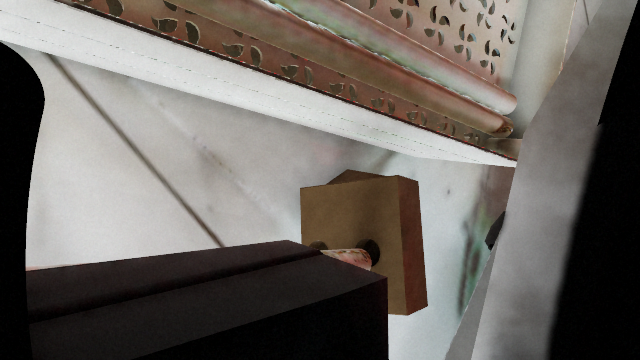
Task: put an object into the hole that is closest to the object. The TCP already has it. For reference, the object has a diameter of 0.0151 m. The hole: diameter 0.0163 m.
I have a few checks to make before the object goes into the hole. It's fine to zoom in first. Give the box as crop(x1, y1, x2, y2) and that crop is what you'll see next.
crop(320, 210, 420, 310)
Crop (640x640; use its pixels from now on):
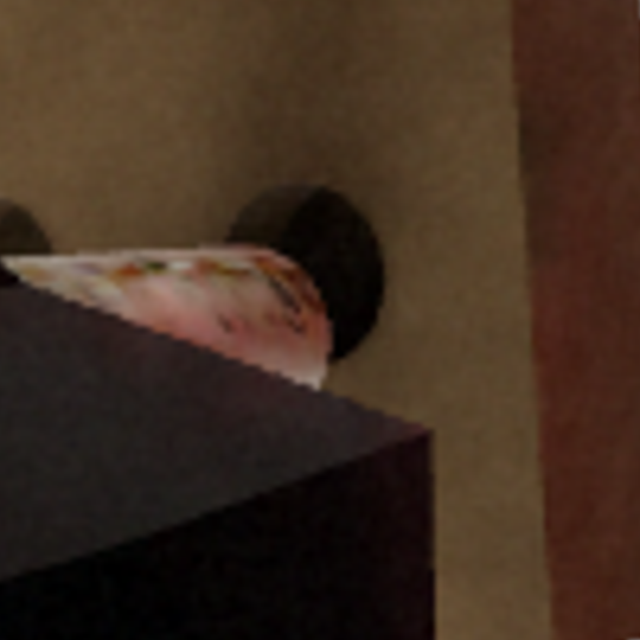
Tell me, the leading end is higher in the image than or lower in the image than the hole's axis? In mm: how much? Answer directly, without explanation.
Lower, 4.7 mm
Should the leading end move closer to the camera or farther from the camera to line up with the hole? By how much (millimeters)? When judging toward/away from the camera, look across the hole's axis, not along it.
Closer, 1.5 mm
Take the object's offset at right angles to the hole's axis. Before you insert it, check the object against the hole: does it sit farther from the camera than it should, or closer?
Farther
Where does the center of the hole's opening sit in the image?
(300, 274)
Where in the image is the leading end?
(252, 335)
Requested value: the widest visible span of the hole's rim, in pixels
188 px
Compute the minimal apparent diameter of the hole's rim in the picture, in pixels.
163 px
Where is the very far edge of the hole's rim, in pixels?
(220, 284)
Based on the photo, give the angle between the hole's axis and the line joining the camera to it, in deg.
27°
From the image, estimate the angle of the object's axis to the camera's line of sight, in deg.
27°
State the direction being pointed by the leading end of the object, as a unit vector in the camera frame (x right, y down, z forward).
[0.54, 0.12, 0.83]
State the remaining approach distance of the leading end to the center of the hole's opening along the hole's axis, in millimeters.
7.5 mm
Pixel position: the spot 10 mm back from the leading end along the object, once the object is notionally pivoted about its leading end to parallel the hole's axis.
(195, 342)
